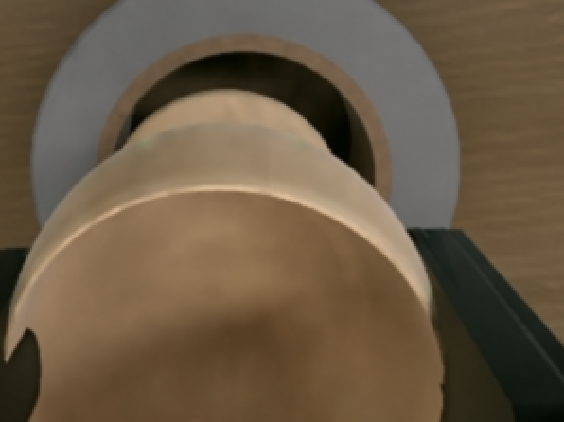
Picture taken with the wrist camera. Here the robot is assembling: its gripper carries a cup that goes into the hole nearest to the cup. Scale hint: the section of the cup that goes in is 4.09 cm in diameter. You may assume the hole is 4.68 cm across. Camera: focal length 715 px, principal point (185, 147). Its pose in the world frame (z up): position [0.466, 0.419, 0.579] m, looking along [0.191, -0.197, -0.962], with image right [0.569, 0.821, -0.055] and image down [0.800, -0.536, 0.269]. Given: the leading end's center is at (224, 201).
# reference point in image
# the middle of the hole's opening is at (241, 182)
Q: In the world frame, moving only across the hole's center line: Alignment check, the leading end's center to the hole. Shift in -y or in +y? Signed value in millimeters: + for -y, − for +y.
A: -4.2
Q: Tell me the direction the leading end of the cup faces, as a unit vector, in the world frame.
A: [0.00, 0.00, -1.00]
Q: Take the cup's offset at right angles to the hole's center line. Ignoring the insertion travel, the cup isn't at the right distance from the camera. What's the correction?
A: Bring it closer to the camera.
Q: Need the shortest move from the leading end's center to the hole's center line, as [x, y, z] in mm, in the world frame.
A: [-1.0, 4.2, 0.0]
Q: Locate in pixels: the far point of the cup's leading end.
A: (228, 305)
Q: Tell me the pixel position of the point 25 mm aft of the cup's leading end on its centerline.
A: (223, 260)
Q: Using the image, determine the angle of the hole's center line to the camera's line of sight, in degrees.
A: 18.5
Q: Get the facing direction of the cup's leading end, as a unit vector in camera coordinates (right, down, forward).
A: [0.06, -0.27, 0.96]
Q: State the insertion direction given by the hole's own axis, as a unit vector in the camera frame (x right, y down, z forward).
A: [0.06, -0.27, 0.96]
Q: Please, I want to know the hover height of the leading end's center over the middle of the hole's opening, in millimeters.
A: 0.9
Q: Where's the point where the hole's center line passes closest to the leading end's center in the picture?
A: (241, 184)
